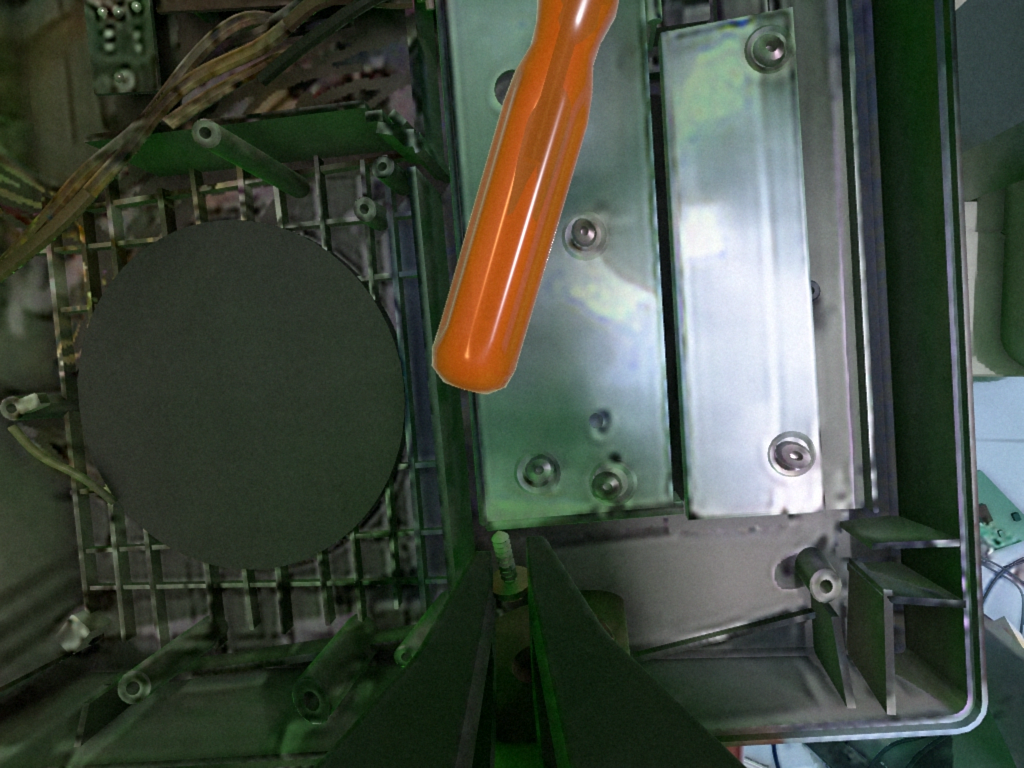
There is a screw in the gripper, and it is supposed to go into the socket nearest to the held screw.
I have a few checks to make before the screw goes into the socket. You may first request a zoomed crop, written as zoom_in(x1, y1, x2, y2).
zoom_in(390, 490, 660, 760)
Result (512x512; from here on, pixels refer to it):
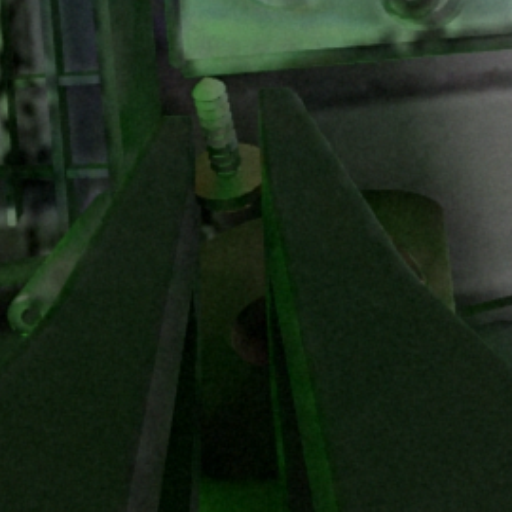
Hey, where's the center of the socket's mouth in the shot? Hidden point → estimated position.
(273, 327)
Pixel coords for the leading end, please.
(233, 192)
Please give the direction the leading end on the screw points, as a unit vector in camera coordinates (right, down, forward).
[0.19, 0.91, 0.36]
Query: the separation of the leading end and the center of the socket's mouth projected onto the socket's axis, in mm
13.1 mm
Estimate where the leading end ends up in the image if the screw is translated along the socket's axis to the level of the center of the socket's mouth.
(269, 295)
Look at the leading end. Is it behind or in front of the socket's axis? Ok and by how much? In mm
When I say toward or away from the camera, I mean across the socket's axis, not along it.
behind, 4.0 mm
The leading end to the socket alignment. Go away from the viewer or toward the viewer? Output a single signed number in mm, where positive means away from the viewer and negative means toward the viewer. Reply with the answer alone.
-4.0
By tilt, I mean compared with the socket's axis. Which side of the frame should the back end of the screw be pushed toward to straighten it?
Left
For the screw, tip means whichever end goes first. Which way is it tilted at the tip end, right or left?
left
